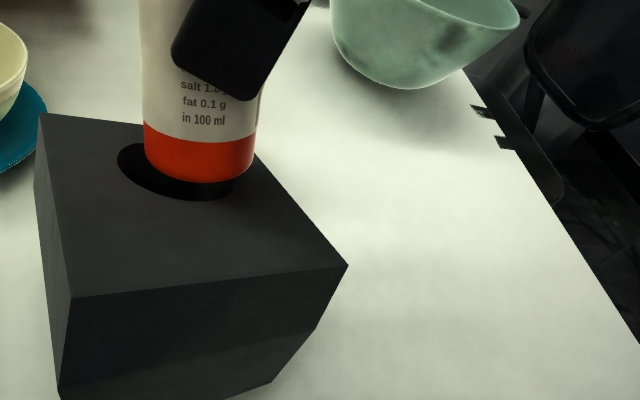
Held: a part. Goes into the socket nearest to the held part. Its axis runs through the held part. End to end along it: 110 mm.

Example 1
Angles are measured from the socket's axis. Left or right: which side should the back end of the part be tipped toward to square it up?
Right
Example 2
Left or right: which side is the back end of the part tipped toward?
Left
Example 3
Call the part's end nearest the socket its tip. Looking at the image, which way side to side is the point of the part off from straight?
Right
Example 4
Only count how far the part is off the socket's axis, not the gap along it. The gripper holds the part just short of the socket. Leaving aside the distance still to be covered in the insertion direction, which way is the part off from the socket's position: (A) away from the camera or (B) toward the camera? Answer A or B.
A
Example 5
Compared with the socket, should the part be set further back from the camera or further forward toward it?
Further forward
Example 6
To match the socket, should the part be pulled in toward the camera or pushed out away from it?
Pulled in
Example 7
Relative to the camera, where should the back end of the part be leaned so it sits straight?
Away from the camera
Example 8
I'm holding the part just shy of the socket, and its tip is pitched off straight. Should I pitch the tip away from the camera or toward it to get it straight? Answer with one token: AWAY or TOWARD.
TOWARD
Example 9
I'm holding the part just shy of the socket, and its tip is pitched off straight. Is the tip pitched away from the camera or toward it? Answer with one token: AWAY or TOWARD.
AWAY
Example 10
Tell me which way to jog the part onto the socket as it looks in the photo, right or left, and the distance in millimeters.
Left, 5 millimeters
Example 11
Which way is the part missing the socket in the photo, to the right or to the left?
It's missing it to the right.
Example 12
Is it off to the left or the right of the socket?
right
